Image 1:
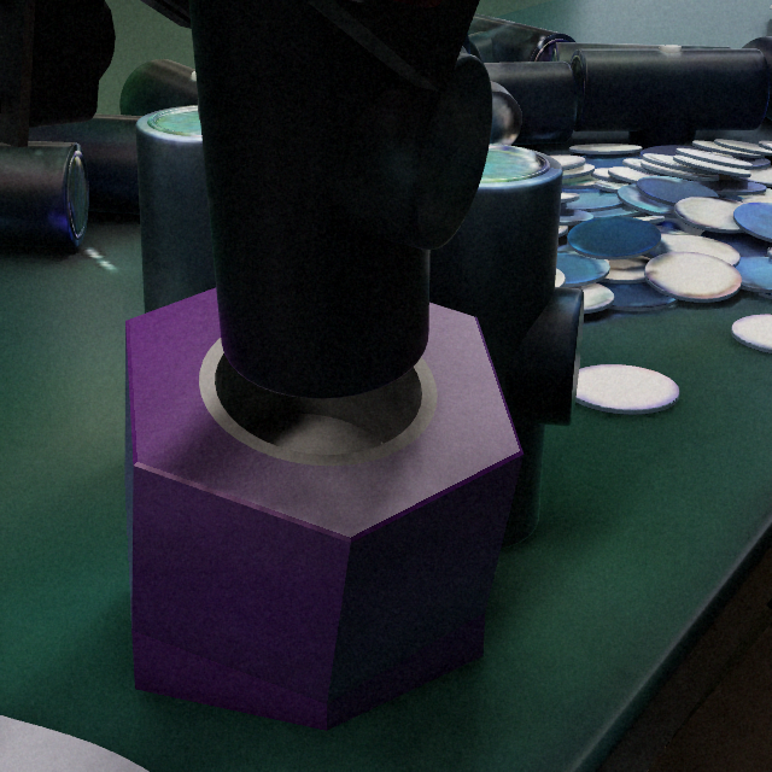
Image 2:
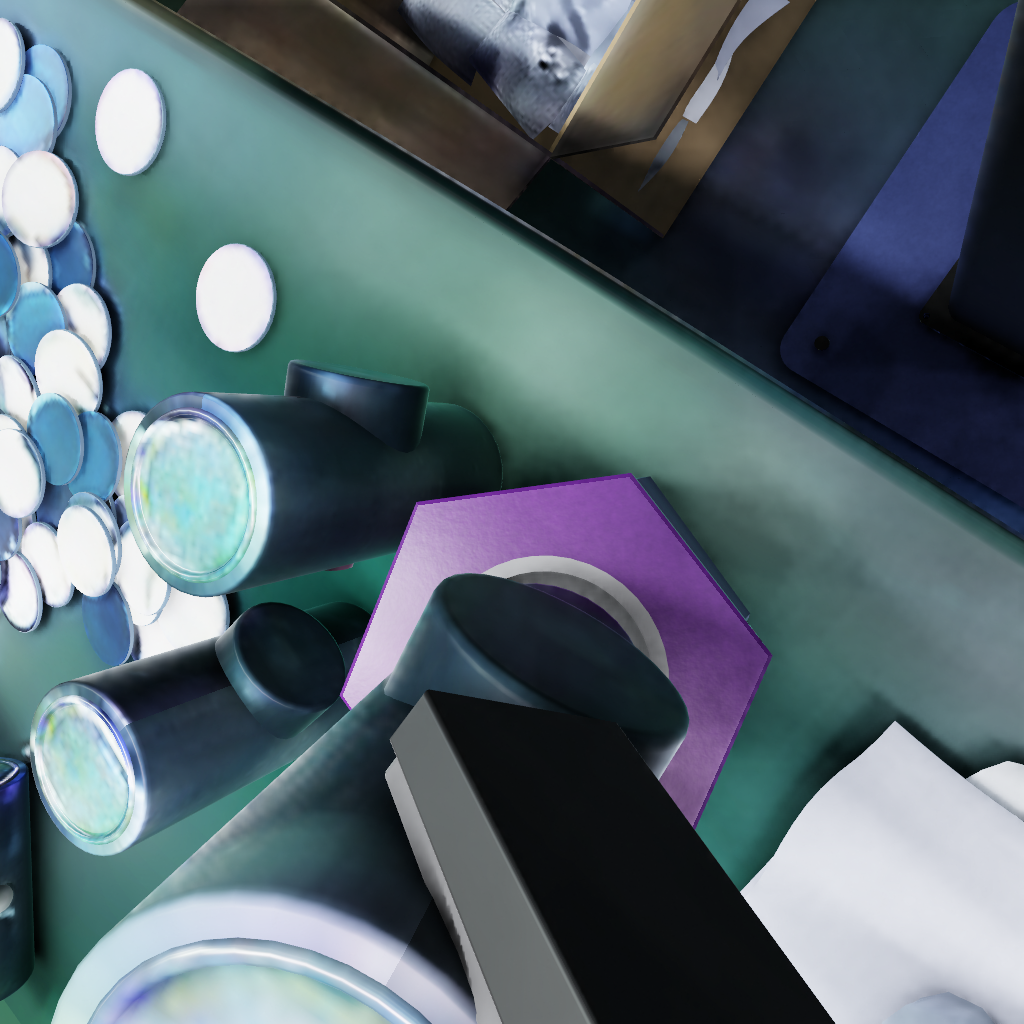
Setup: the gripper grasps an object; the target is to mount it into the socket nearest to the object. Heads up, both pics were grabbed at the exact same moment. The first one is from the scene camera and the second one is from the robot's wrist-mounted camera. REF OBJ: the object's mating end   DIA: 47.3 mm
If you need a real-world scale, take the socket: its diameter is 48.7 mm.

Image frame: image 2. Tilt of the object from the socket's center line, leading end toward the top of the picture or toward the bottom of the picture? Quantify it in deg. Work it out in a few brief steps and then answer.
Leading end at (537, 689)
50 mm back along its center line: (475, 805)
If it were straight, that would be at (489, 766)
The difference has a component of 40.2 px toward the bottom of the picture
At about 6.5 px/mm, that's 40.2 / 6.5 = 6.2 mm
Its rear end leans asin(6.2 / 50) = 7° that way, so its leading end points toward the top of the picture
So: 7° up
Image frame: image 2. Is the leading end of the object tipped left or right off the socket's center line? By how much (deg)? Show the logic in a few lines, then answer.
Leading end at (537, 689)
50 mm back along its center line: (475, 805)
If it were straight, that would be at (489, 766)
The difference has a component of 14.1 px left
At about 6.41 px/mm, that's 14.1 / 6.41 = 2.2 mm
Its rear end leans asin(2.2 / 50) = 3° that way, so its leading end points right
So: 3° right
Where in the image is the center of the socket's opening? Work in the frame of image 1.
(319, 383)
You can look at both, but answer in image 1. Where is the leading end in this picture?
(325, 339)
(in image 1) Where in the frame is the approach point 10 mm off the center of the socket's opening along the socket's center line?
(322, 350)
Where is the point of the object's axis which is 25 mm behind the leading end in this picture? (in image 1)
(321, 246)
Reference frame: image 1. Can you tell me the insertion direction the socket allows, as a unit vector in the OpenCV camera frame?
[-0.12, 0.76, 0.64]
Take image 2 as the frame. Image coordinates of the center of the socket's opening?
(545, 677)
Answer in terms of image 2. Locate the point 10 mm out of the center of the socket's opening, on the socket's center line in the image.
(539, 687)
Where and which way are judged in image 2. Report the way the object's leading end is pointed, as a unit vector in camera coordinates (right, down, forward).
[0.22, -0.14, 0.97]
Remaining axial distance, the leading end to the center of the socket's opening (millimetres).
13.4 mm
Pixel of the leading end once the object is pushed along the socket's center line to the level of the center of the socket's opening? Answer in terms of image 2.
(545, 675)
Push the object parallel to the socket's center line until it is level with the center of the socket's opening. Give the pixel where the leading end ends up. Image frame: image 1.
(320, 383)
